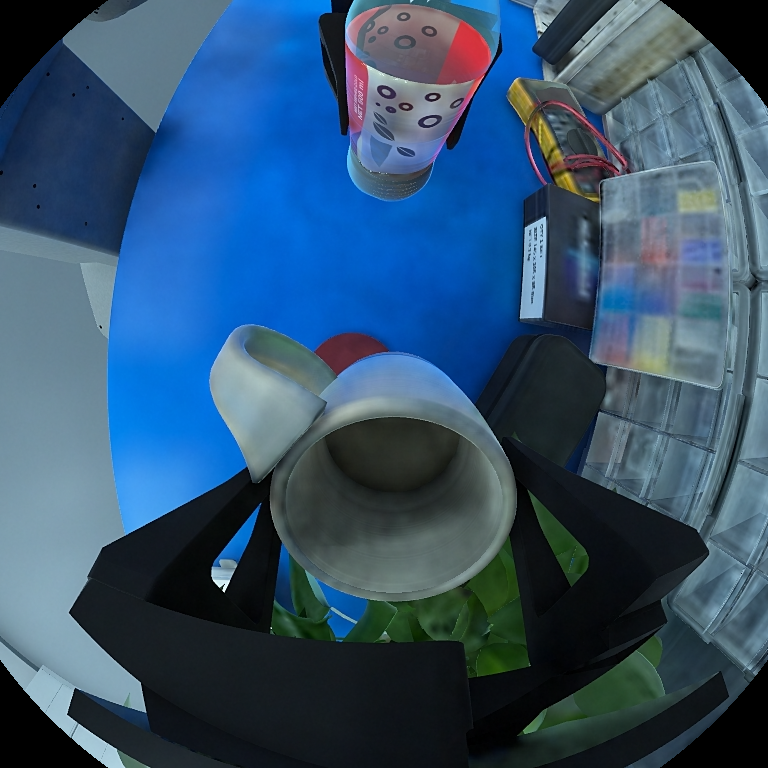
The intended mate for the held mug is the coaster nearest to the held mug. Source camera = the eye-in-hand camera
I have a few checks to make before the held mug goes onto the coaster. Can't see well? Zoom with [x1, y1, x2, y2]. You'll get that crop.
[270, 260, 560, 550]
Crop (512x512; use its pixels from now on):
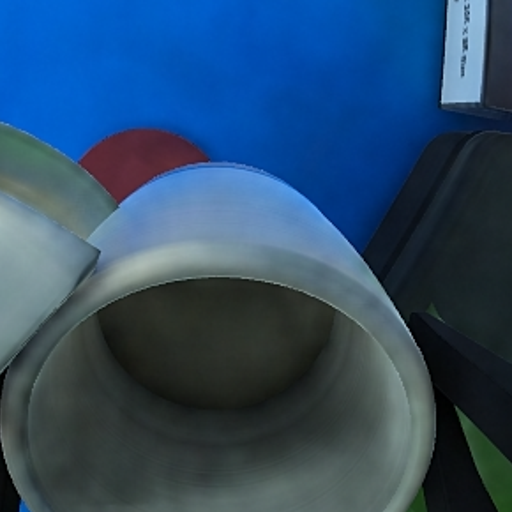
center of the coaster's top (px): [144, 212]
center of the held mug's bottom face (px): [216, 285]
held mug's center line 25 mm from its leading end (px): [218, 310]
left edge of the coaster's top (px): [61, 213]
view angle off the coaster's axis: 8°
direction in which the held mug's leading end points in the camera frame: [0.00, -0.18, 0.98]
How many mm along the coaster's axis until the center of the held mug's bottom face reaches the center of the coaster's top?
Unclear from nearly end-on: about 94 to 126 mm. A side view would help.
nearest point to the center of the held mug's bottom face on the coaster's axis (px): [146, 267]
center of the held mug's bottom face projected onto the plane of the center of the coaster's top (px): [187, 223]
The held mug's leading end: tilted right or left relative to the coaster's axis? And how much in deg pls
6° right
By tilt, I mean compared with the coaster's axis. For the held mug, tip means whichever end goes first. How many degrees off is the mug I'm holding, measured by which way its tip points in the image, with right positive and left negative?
6°
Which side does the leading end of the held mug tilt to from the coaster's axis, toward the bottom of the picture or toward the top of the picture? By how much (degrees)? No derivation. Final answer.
1° up
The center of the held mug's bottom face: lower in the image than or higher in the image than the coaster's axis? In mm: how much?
6.5 mm lower
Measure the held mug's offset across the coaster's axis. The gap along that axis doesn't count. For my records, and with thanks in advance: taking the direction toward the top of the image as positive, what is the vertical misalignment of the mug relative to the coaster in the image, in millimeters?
-6.5 mm
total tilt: 6°
